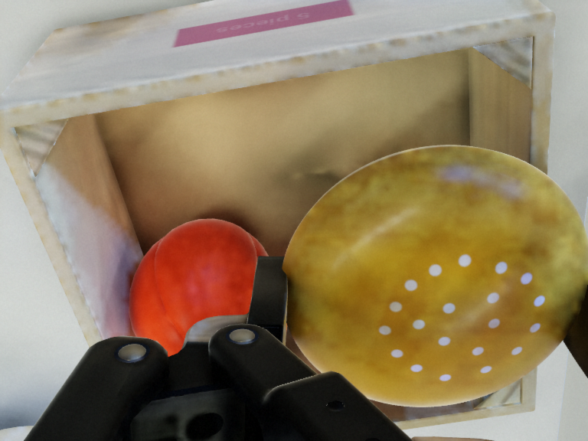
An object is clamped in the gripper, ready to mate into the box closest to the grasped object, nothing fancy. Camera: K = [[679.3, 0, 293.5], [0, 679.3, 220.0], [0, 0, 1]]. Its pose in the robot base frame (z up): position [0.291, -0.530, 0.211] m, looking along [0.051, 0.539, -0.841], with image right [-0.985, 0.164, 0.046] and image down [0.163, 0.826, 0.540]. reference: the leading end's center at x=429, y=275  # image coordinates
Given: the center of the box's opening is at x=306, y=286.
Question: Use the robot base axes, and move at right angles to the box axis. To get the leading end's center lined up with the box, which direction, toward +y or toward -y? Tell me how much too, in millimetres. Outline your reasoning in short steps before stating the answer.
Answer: Move to the right ≈ -31.4 mm, along [-1.00, -0.06, 0.00]
Move away from the viewer ≈ 11.6 mm, along [-0.06, 1.00, 0.00]
y: -31.4 × -0.06 + 11.6 × 1.0 = 13.5 mm
=> +y, 13.5 mm
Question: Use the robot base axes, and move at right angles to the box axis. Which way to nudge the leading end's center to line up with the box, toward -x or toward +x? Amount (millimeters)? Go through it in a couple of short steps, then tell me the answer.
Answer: Move to the right ≈ -31.4 mm, along [-1.00, -0.06, 0.00]
Move away from the viewer ≈ 11.6 mm, along [-0.06, 1.00, 0.00]
x: -31.4 × -1.0 + 11.6 × -0.06 = 30.7 mm
=> +x, 30.7 mm
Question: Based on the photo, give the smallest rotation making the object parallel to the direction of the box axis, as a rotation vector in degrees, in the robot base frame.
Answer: [-2, -1, 0]
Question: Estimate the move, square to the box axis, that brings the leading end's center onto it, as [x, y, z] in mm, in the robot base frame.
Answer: [30.7, 13.3, 0.0]
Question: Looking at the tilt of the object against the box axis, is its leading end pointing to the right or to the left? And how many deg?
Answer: right, 1°
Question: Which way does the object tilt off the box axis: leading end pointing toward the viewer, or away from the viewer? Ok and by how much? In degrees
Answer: away, 2°
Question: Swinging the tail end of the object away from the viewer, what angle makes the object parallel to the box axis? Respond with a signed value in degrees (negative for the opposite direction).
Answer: 2
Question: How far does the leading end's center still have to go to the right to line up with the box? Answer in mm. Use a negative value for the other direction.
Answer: -31.4
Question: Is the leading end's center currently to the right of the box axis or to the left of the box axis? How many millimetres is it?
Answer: right, 31.4 mm
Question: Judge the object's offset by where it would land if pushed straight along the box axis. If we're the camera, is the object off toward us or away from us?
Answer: toward us
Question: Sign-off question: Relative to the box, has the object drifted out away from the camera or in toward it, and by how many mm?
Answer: In toward the camera, 11.6 mm
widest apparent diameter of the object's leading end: 296 px
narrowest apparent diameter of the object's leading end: 234 px
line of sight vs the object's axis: 38°
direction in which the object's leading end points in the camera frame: [-0.02, -0.52, 0.85]
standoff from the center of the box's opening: 20.0 mm
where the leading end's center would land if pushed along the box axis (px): x=413, y=229
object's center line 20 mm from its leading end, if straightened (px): x=449, y=331
